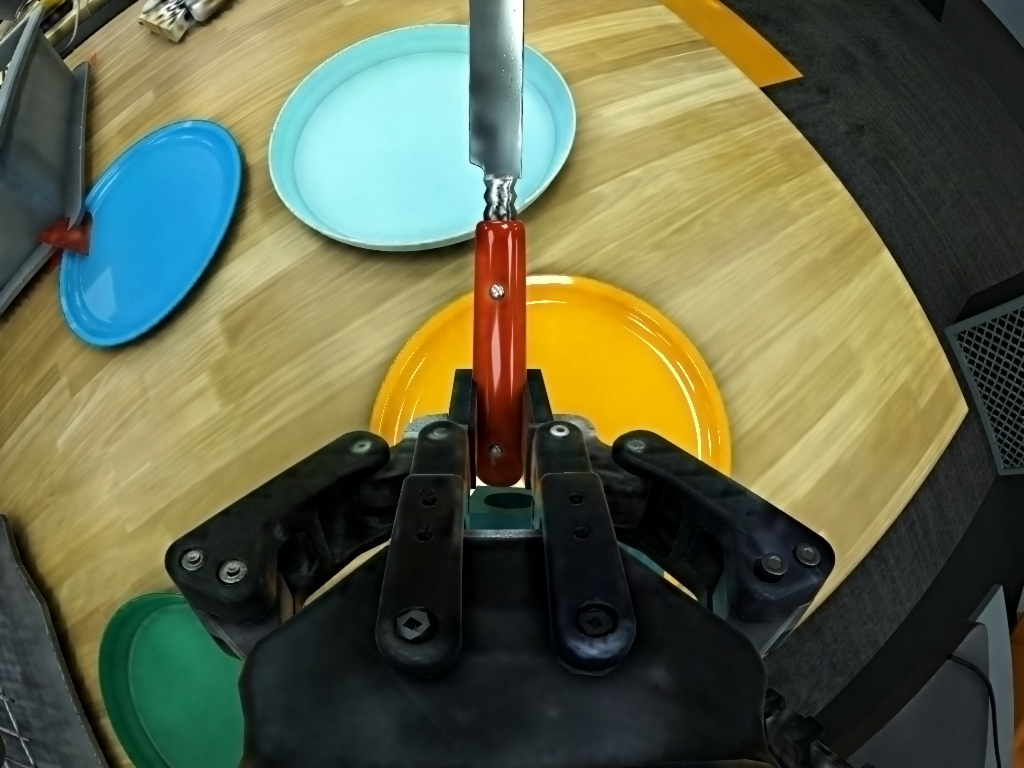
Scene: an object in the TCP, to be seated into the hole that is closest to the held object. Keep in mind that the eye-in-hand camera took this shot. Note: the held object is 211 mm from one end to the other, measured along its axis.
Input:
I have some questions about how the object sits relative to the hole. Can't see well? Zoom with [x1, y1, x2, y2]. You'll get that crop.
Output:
[400, 260, 670, 530]
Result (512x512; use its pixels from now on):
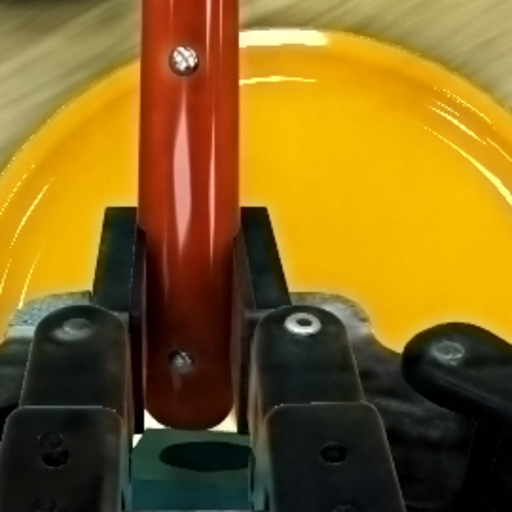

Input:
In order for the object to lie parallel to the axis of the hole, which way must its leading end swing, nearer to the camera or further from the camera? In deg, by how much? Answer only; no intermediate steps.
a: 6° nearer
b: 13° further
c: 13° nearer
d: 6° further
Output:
c

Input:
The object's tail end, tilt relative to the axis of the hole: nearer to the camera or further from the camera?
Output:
Nearer

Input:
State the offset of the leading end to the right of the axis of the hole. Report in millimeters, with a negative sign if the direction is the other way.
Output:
-3.9
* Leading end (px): [188, 425]
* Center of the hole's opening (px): [210, 455]
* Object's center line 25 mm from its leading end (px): [188, 301]
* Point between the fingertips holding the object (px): [187, 255]
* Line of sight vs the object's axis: 57°
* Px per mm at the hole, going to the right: 5.4
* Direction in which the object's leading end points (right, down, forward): [-0.01, 0.94, 0.35]
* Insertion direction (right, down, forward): [0.00, 0.99, 0.13]
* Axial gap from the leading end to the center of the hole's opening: 6.0 mm
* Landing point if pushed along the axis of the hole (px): [188, 455]
